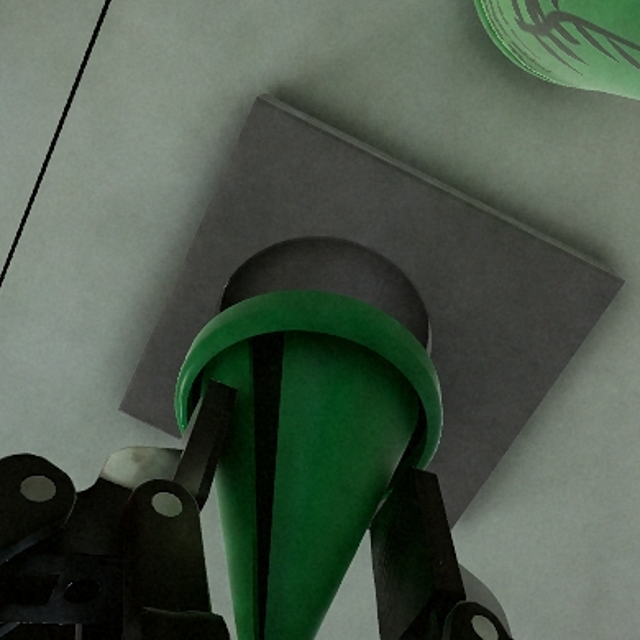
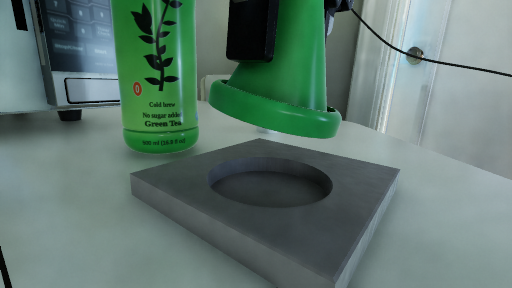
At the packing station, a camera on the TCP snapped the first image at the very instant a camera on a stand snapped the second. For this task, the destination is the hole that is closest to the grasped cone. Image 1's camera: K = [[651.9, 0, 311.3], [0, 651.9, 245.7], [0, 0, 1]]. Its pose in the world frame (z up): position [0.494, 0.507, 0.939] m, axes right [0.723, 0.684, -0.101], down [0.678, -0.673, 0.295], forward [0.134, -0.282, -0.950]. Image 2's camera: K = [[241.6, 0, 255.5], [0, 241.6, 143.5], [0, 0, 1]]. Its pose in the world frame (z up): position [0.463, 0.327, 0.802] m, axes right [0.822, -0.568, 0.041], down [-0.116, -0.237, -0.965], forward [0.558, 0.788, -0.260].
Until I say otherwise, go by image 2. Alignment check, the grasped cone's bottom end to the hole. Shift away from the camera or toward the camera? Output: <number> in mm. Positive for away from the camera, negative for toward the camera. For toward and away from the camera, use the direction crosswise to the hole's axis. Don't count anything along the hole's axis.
-0.4

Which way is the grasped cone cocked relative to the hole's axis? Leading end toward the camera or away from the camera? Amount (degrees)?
Away, 2°

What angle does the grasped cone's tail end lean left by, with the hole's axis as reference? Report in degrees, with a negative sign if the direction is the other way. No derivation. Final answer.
-12

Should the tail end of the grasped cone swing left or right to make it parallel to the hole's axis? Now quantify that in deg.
Left, 12°
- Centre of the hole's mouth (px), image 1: (319, 341)
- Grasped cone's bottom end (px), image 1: (309, 397)
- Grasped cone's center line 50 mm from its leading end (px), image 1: (284, 565)
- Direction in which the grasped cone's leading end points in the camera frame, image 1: [0.10, -0.49, 0.87]
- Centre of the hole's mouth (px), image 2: (269, 176)
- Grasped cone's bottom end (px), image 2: (272, 115)
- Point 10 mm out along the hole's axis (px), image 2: (270, 159)
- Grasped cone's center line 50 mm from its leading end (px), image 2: (299, 16)
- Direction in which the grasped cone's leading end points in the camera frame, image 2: [-0.24, 0.92, 0.29]
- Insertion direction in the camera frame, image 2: [-0.04, 0.96, 0.26]
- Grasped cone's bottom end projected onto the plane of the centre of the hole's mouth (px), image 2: (268, 175)
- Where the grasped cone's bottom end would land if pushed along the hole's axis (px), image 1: (321, 340)

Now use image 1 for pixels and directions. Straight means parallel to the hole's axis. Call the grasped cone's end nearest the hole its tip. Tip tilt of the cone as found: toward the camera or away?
As found, the tip is tilted 12° toward the camera.

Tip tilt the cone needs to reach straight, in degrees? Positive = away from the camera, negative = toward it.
+12°
